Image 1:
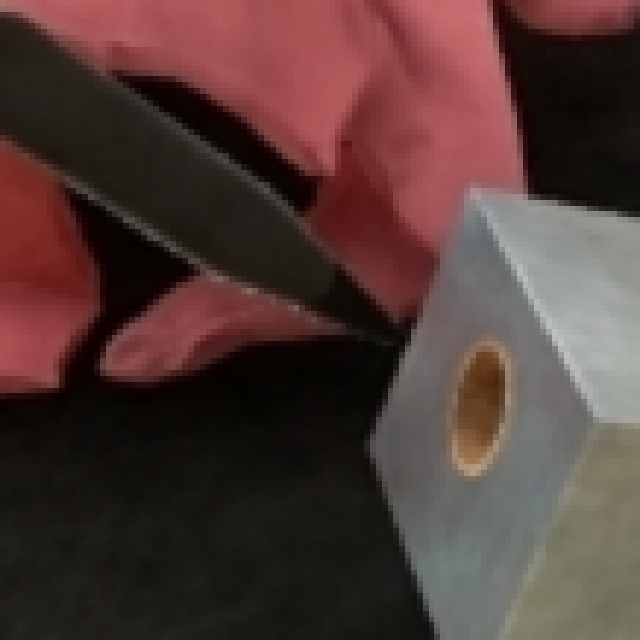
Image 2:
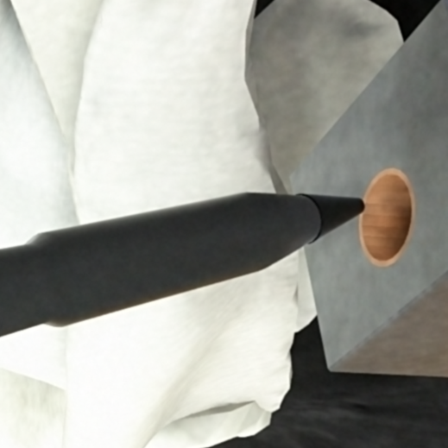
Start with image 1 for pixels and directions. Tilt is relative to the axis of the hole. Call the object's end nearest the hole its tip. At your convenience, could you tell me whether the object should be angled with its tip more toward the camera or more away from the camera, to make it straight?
Toward

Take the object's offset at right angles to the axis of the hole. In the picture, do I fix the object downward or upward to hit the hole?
Fix it downward in the picture.

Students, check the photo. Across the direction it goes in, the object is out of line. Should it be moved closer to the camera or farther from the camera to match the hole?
Closer

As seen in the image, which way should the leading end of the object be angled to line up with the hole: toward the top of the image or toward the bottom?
top

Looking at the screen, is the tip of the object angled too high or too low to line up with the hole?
Too low

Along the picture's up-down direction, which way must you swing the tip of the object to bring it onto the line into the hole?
Upward
